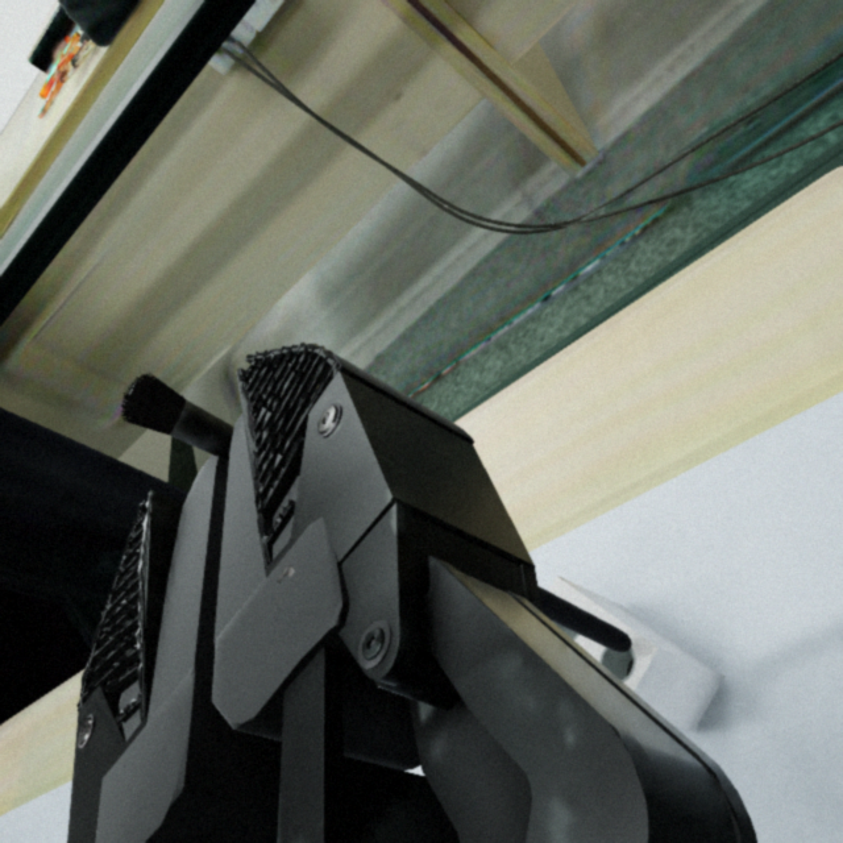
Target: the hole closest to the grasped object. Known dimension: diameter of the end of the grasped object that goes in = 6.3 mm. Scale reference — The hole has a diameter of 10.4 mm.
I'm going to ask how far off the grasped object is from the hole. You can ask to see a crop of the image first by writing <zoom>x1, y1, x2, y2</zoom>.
<zoom>540, 580, 680, 720</zoom>
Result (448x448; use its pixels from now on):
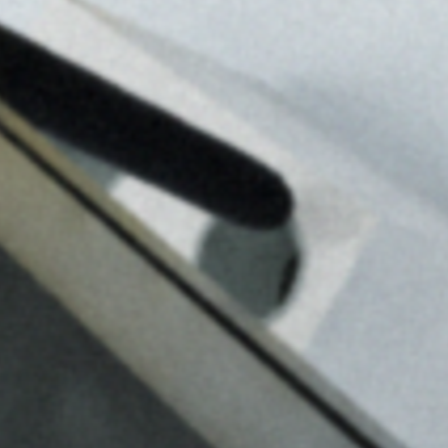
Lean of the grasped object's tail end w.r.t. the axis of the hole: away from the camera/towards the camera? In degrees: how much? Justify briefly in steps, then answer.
If it were straight, the grasped object would be seen about 35° from end-on
It's seen about 45° from end-on
Its tail end leans 45 - 35 = 10° away from the camera, so its leading end points towards the camera
Final answer: Away, 10°
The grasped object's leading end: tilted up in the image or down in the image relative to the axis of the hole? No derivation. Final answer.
Down
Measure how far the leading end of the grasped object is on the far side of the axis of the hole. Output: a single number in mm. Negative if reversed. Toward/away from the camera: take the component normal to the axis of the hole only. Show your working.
Leading end at (283, 211), hole at (248, 262)
Gap along the axis ≈ 2.7 mm
Pushed straight in, it lands at (300, 218)
Its miss has a component of 35.4 px towards the camera
Scale that way ≈ 9.72 px/mm
Offset = 35.4 / 9.72 = 3.6 mm
Final answer: -3.6
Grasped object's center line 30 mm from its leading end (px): (41, 89)
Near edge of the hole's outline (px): (295, 282)
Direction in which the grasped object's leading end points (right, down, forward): [0.77, 0.46, 0.44]
